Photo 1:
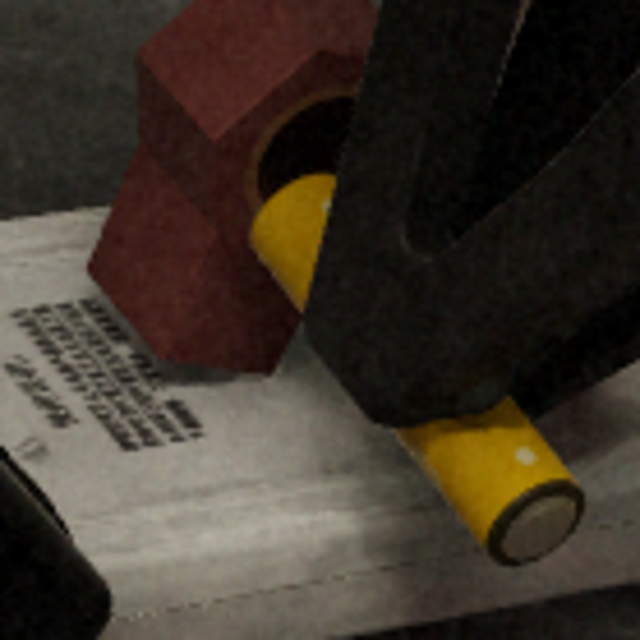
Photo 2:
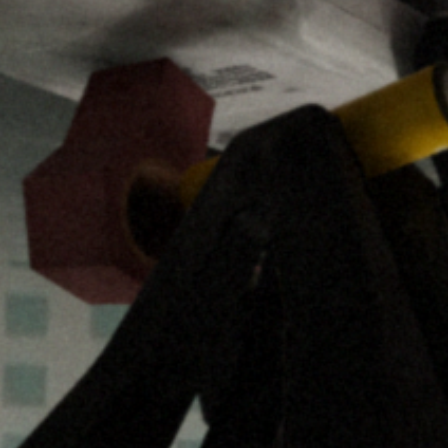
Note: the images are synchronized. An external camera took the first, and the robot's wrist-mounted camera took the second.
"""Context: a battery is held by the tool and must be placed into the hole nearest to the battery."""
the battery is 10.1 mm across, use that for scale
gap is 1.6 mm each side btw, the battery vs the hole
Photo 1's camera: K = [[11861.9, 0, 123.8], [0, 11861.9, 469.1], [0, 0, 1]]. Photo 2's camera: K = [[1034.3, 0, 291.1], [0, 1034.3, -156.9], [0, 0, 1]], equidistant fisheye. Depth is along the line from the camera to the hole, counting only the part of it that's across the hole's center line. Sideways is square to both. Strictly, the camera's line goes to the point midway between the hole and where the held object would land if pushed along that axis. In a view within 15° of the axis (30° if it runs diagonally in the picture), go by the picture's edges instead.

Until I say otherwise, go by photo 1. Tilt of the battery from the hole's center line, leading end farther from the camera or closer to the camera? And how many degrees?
closer, 11°
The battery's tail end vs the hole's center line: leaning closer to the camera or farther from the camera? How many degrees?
farther, 11°
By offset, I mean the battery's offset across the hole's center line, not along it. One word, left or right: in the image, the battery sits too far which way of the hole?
left
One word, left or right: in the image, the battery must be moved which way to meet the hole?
right
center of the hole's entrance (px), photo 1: [322, 159]
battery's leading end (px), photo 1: [290, 205]
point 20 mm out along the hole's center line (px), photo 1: [428, 279]
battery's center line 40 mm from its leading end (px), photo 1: [521, 504]
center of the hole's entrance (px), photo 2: [158, 213]
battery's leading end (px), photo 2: [197, 202]
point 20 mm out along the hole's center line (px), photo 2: [280, 201]
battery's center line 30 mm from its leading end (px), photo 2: [372, 134]
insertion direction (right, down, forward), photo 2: [-0.84, 0.28, 0.46]
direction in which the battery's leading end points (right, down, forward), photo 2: [-0.78, 0.46, 0.43]
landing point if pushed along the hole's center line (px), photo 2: [180, 203]
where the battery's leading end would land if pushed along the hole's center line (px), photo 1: [274, 186]
